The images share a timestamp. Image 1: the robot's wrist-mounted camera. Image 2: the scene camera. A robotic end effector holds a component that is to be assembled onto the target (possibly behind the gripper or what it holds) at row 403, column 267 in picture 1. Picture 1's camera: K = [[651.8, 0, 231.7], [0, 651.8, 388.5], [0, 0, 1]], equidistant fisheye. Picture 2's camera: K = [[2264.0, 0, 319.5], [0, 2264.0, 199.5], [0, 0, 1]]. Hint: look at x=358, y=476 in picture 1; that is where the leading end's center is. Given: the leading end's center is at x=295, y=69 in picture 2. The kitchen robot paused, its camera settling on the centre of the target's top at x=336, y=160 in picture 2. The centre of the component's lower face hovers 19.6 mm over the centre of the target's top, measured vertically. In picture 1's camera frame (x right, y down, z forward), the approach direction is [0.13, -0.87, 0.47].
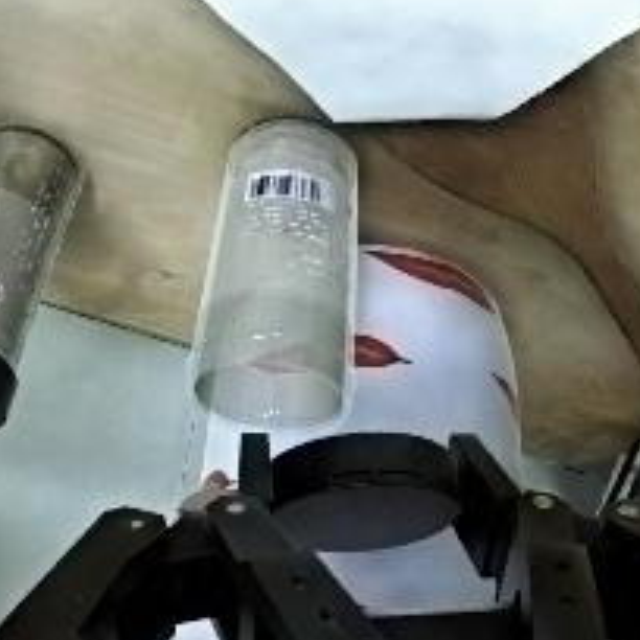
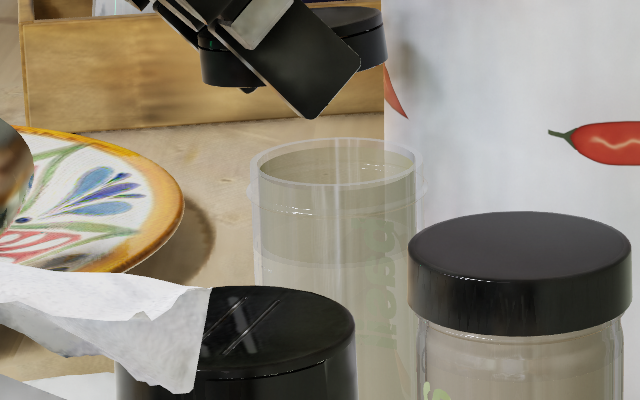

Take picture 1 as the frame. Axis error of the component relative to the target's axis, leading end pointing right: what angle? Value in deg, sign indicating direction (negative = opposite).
-7

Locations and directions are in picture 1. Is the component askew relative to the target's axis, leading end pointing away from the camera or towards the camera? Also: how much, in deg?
away, 3°

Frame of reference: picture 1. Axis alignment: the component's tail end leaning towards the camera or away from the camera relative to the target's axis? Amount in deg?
towards, 3°

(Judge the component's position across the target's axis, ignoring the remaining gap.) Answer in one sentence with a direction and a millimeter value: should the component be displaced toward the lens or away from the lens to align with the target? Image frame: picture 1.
It should be displaced 0.7 mm away from the lens.

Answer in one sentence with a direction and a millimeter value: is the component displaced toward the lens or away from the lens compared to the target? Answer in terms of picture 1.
It is displaced 0.7 mm toward the lens.
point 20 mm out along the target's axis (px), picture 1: x=259, y=471
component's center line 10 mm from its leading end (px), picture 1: x=361, y=512
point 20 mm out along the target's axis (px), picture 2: x=333, y=87
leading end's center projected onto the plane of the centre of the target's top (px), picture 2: x=297, y=138
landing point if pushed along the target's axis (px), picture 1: x=361, y=409

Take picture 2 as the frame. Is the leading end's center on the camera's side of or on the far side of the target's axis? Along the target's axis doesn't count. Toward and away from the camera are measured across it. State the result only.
far side

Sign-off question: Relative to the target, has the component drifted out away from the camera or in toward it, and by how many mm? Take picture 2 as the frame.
Out away from the camera, 23.6 mm
